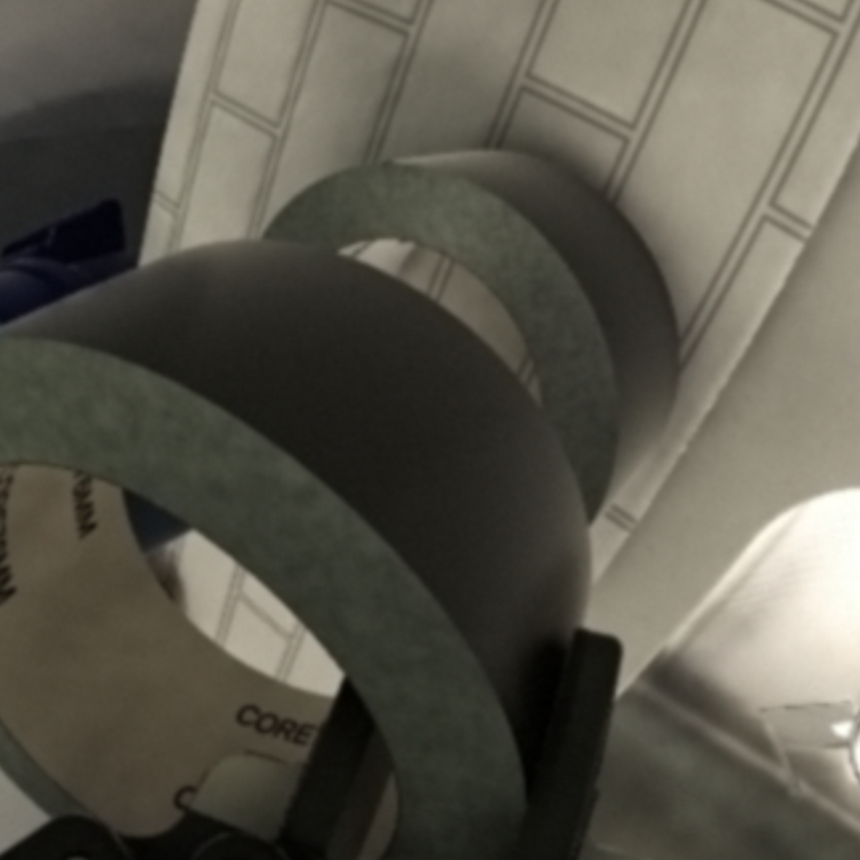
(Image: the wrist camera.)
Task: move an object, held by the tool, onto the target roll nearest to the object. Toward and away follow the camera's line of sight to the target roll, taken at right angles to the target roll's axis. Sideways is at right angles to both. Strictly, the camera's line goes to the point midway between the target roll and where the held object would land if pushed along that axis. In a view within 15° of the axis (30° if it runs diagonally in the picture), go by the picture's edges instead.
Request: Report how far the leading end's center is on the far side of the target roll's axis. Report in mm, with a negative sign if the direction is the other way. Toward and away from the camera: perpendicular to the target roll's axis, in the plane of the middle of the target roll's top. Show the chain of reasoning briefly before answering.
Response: Leading end at (292, 537), target roll at (398, 395)
Gap along the axis ≈ 60.9 mm
Pushed straight on, it lands at (460, 426)
Its miss has a component of 37.3 px towards the camera
Scale that way ≈ 3.26 px/mm
Offset = 37.3 / 3.26 = 11.4 mm
=> -11.4
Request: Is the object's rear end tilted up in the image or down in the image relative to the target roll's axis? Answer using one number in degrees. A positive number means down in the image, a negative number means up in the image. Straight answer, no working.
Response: 10
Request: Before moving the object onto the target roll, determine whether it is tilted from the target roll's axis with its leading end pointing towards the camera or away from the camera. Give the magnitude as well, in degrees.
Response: Away, 10°
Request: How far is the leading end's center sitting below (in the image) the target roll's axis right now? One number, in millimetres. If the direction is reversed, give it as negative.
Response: 14.2
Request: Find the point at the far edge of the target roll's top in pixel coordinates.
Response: (272, 475)
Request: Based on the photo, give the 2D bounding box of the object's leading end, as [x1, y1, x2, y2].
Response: [61, 239, 590, 752]
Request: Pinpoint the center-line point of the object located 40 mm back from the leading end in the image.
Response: (170, 675)
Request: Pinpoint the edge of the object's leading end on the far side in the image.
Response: (139, 626)
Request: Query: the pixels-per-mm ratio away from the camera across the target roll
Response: 3.1
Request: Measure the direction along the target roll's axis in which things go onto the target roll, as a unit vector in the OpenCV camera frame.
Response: [0.56, -0.27, 0.78]
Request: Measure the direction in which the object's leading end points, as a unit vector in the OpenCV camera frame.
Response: [0.34, -0.34, 0.87]
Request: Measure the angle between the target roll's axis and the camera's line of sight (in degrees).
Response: 39°
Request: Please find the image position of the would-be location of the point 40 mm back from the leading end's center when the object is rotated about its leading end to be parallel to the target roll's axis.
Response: (122, 645)
